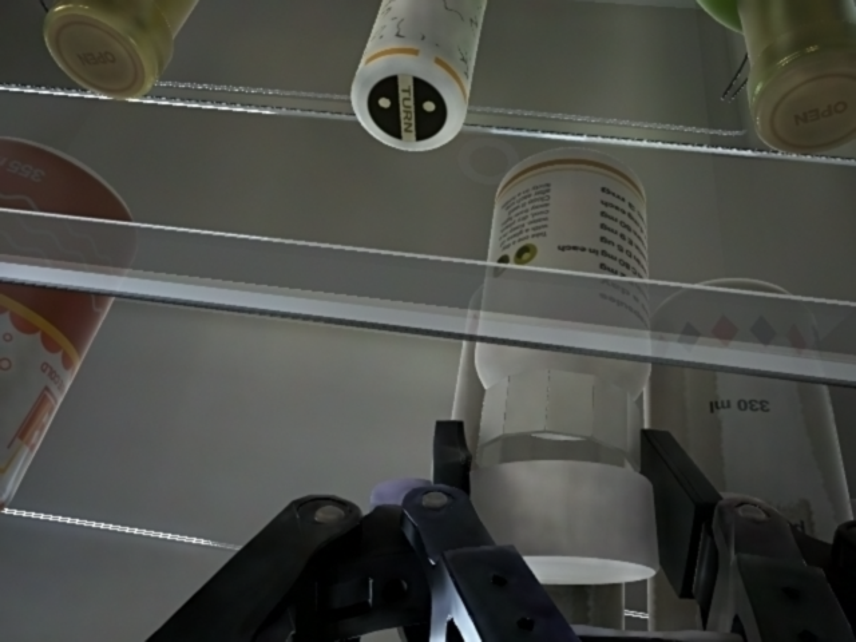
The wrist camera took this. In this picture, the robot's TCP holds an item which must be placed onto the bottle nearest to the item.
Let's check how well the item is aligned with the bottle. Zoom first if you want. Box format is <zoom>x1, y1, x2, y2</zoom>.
<zoom>440, 302, 780, 642</zoom>
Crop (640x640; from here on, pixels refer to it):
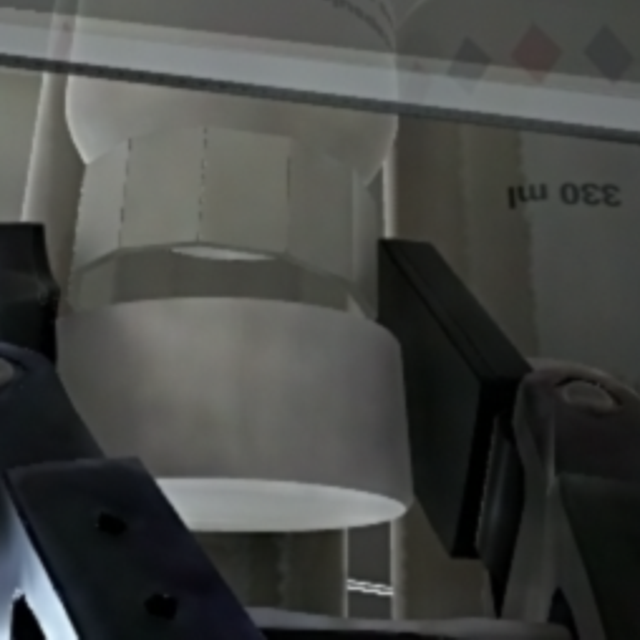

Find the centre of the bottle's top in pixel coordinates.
[217, 310]

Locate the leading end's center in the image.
[211, 348]

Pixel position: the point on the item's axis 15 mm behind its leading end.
[216, 475]

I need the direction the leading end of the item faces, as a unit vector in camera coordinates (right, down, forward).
[0.05, -0.88, 0.46]

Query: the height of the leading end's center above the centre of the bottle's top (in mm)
5.0 mm

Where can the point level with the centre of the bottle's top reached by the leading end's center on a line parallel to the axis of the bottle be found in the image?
[213, 309]

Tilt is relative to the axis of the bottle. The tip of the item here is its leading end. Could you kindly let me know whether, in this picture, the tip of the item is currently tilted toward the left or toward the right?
The tip is tilted toward the left.

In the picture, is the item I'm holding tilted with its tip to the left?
Yes

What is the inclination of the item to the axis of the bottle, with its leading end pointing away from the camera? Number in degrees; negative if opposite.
-6.3
